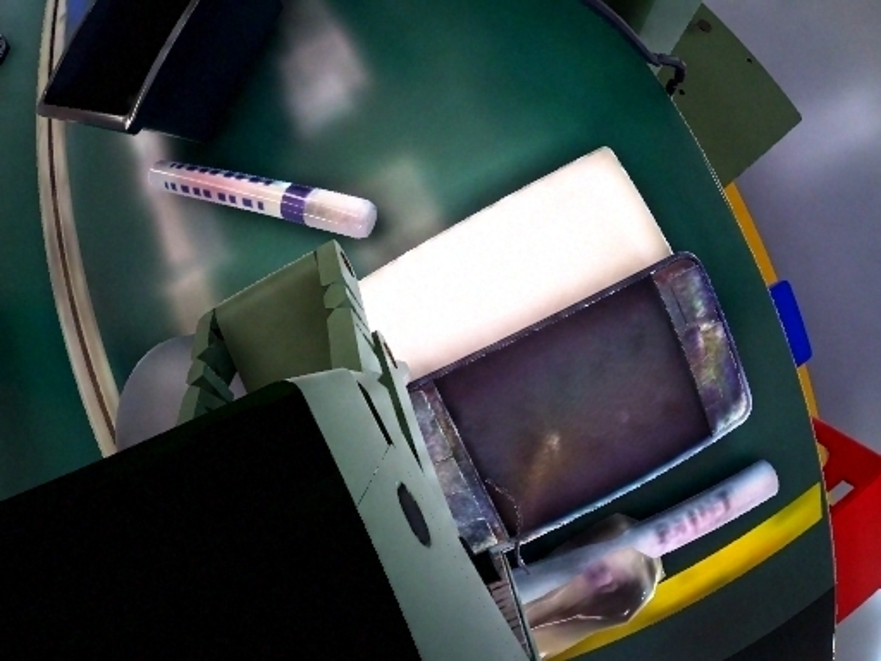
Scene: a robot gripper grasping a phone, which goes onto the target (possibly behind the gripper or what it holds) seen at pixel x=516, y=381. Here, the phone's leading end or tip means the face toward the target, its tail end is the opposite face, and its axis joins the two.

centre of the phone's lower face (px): (543, 428)
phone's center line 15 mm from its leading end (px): (550, 438)
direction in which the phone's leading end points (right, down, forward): [0.08, 0.00, 1.00]
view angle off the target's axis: 9 deg
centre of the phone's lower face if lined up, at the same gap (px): (517, 383)
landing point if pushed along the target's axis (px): (541, 425)
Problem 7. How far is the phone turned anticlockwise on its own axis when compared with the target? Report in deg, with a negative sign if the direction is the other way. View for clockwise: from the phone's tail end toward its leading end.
-3
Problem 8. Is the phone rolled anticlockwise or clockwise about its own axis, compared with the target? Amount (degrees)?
3 deg clockwise
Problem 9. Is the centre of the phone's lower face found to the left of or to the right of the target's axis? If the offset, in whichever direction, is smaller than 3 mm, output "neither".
right
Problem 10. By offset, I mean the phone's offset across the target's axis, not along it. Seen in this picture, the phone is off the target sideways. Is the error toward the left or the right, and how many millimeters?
Toward the right, 10.3 mm
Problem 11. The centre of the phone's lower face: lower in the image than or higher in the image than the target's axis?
lower
